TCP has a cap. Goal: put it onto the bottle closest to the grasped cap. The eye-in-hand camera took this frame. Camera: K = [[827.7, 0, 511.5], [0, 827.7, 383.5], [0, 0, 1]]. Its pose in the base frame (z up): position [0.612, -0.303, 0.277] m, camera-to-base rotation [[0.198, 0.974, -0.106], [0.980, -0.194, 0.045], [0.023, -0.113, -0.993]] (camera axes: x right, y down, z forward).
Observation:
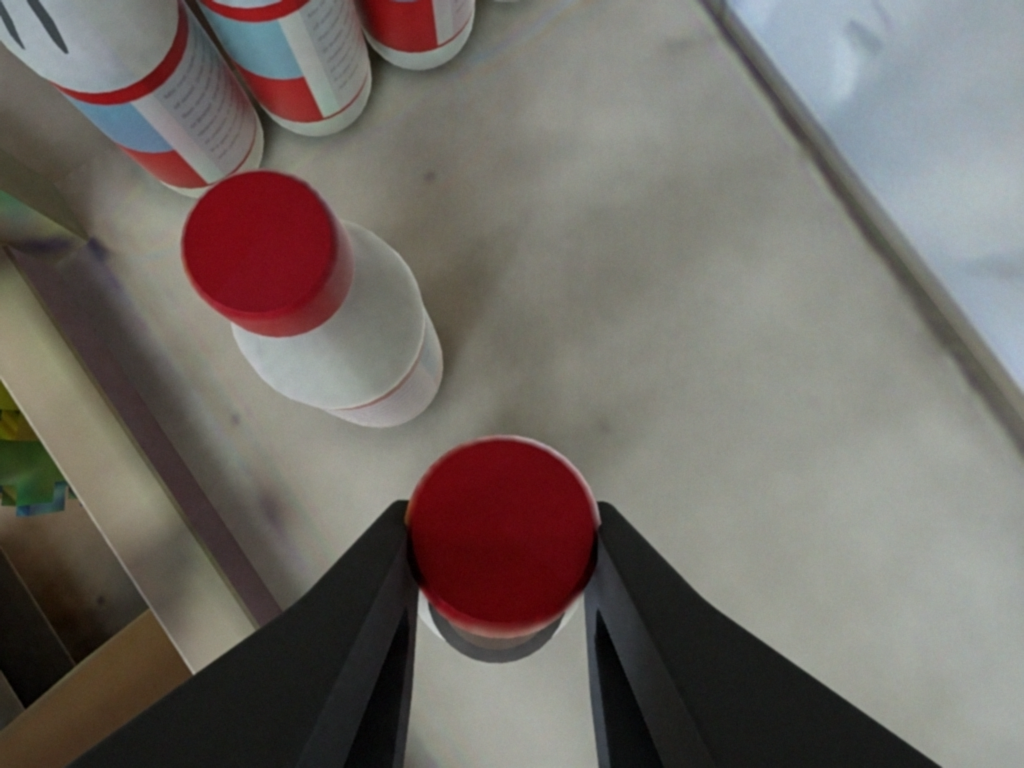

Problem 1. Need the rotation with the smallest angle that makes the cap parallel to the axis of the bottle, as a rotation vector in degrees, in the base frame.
[2, 12, 0]
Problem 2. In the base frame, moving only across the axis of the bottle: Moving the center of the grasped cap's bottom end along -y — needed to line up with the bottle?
Yes
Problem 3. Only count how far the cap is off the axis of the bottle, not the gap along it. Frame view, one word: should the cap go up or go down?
down
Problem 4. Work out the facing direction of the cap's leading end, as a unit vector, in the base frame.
[0.20, -0.04, -0.98]
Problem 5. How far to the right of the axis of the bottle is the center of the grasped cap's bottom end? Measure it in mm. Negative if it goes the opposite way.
0.5
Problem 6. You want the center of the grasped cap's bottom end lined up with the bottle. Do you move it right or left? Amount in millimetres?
0.5 mm left
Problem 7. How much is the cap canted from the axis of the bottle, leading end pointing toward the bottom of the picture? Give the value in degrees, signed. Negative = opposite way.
12
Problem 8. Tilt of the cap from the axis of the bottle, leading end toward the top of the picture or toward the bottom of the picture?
Down
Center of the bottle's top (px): [497, 590]
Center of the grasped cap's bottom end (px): [501, 543]
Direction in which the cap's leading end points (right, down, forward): [-0.02, 0.31, 0.95]
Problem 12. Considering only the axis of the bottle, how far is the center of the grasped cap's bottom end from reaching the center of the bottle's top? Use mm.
Unclear when looking along the axis: roughly 6 to 20 mm. A look from the side would help.
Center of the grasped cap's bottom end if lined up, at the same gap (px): [498, 599]
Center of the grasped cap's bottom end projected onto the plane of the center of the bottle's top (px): [501, 538]
